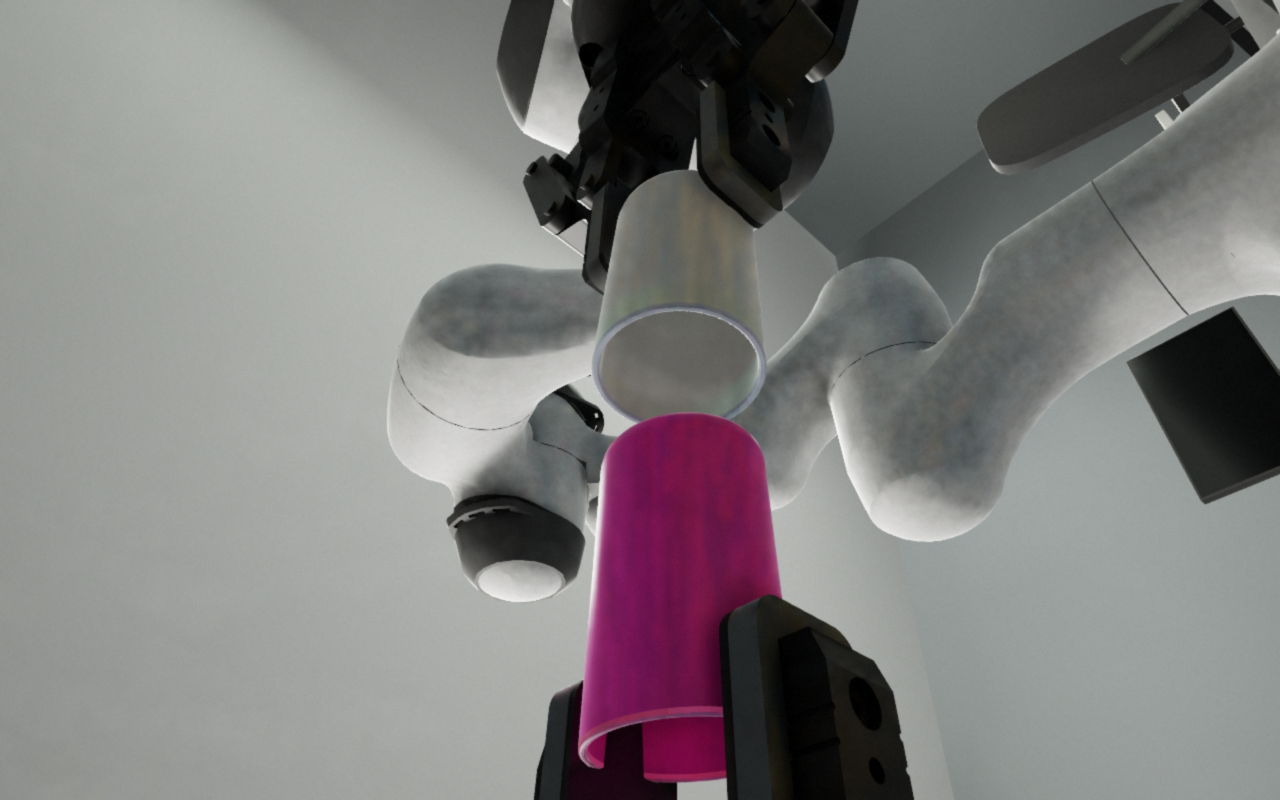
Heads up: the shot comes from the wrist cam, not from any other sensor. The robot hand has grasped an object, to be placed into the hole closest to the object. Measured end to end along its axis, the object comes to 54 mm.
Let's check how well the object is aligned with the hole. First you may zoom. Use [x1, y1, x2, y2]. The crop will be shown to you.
[330, 50, 1080, 800]
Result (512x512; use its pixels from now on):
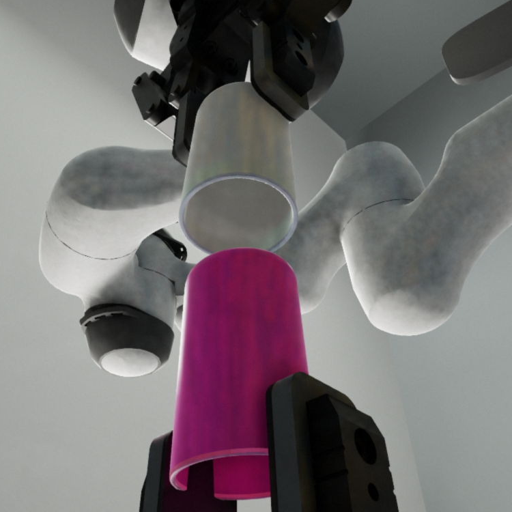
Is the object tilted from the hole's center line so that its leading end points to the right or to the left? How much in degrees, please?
Left, 3 degrees
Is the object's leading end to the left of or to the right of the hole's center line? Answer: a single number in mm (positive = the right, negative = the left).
0.5
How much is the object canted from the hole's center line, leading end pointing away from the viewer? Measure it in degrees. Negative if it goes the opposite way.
-5
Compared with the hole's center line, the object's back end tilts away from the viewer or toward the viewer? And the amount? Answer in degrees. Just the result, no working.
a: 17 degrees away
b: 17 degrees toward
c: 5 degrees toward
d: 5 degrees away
d
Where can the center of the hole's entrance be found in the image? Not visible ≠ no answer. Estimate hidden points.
[238, 220]
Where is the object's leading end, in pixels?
[240, 274]
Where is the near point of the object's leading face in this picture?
[240, 242]
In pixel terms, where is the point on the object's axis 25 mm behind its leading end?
[246, 357]
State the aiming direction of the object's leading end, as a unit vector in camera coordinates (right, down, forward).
[-0.03, -0.77, 0.63]
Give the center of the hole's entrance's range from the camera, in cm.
17.2 cm
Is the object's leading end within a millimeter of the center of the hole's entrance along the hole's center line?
No
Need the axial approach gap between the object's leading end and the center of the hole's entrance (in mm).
22.5 mm
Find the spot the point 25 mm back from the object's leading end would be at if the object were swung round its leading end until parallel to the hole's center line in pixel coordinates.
[241, 353]
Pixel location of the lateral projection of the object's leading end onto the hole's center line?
[238, 278]
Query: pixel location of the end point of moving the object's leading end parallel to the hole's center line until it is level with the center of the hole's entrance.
[239, 217]
